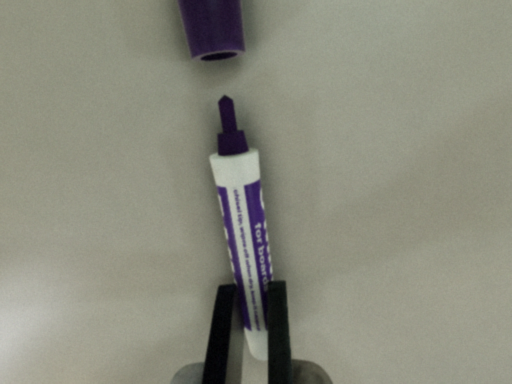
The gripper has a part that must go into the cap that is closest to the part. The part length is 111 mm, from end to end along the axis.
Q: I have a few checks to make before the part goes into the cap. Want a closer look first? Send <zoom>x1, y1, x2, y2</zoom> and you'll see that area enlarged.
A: <zoom>110, 30, 310, 230</zoom>
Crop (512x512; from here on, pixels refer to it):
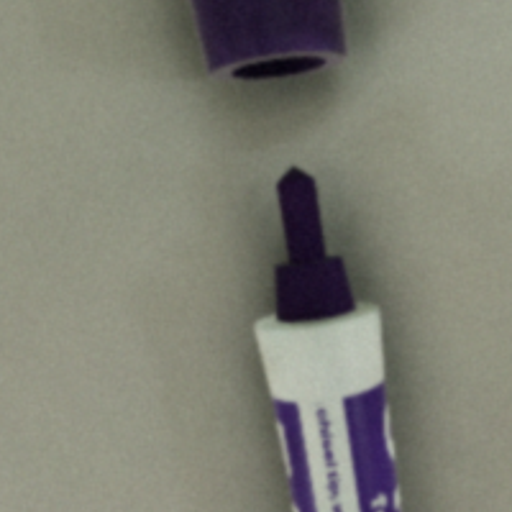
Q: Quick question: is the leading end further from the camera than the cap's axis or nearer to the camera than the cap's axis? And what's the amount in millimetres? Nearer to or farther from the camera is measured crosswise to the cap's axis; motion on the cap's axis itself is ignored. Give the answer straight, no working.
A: further, 2.4 mm
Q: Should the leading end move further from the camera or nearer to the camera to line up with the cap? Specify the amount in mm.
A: nearer, 2.4 mm
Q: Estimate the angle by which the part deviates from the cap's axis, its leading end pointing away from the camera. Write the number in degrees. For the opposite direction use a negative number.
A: +1
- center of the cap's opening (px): (279, 68)
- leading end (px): (292, 164)
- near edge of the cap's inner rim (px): (277, 58)
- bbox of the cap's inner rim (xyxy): [231, 56, 326, 78]
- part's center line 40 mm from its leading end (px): (339, 454)
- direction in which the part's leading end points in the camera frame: [-0.13, -0.94, -0.32]
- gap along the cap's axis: 10.5 mm
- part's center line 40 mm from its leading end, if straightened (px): (342, 451)
